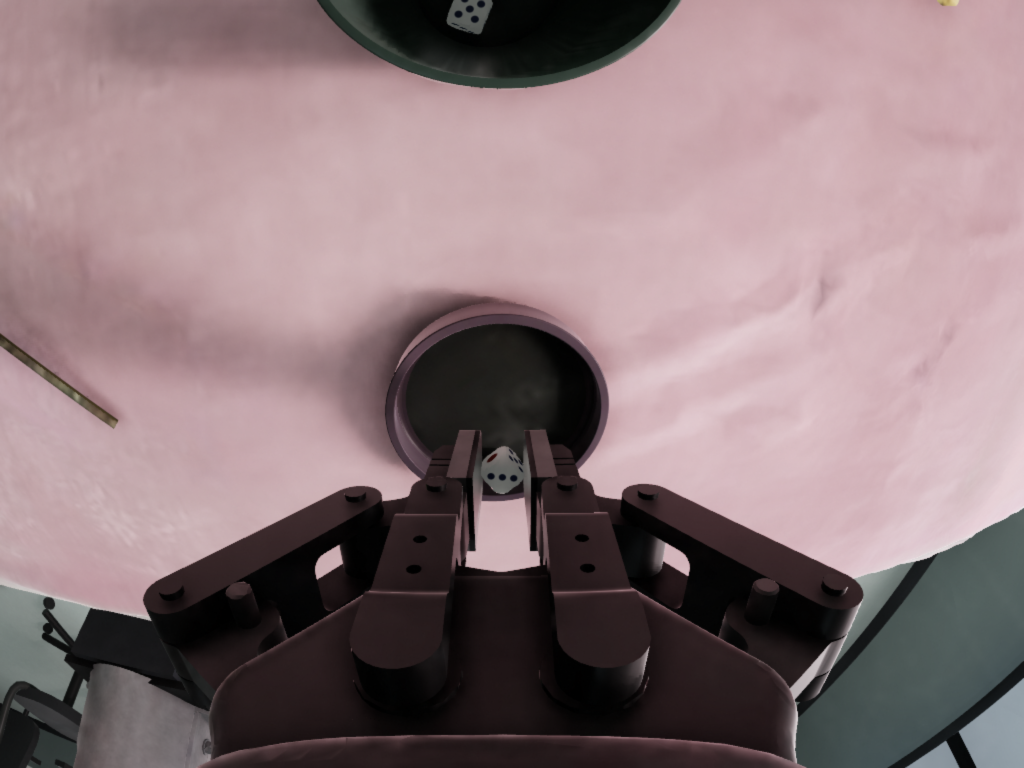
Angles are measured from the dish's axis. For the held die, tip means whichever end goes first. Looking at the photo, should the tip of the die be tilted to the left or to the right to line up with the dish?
To the left.
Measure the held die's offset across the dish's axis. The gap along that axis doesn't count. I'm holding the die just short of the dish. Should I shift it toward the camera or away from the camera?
I should shift it toward the camera.
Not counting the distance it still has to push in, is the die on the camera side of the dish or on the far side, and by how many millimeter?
On the far side, 0.8 mm.
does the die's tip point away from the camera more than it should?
yes
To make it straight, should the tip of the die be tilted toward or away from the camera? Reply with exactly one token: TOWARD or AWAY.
TOWARD
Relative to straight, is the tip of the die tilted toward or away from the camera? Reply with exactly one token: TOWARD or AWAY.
AWAY
